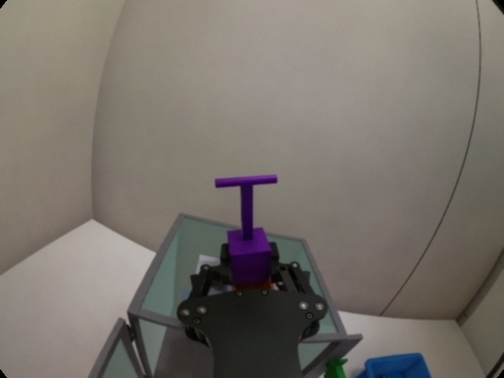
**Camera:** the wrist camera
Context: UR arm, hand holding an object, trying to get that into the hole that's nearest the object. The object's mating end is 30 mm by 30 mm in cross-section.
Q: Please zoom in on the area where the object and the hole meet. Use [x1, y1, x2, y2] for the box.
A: [200, 150, 400, 350]
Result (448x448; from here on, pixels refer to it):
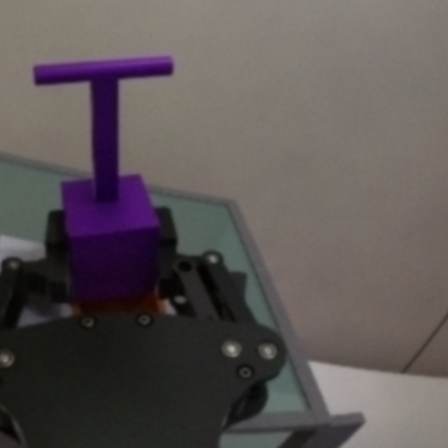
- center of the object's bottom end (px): (108, 269)
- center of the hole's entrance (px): (119, 296)
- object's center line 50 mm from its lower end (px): (106, 164)
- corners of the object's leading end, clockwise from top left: (66, 247), (138, 239), (155, 292), (74, 303)
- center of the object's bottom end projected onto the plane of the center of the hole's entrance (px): (104, 281)
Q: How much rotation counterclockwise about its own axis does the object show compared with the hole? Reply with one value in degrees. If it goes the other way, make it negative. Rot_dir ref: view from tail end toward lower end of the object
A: 8
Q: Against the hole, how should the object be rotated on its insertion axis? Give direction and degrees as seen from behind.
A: Clockwise 8°
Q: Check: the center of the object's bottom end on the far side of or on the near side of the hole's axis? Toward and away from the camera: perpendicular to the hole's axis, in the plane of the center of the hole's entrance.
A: far side
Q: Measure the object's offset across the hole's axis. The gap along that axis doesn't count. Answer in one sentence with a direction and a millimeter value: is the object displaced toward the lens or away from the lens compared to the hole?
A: It is displaced 6 mm away from the lens.
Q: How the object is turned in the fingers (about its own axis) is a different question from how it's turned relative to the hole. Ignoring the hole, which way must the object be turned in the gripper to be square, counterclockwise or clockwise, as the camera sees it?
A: It must be turned clockwise in the gripper.
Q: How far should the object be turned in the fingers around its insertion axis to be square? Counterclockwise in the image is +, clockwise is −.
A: -7°
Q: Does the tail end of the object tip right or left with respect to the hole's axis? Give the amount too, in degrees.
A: left, 13°
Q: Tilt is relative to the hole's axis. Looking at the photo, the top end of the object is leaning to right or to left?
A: left
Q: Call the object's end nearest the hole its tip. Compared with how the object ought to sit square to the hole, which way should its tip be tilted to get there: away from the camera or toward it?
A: Toward it
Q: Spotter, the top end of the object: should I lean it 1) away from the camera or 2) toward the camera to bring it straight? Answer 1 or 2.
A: 1
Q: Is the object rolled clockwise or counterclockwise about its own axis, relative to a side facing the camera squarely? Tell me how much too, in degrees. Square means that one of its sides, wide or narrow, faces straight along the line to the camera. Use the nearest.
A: counterclockwise, 9°
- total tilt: 16°
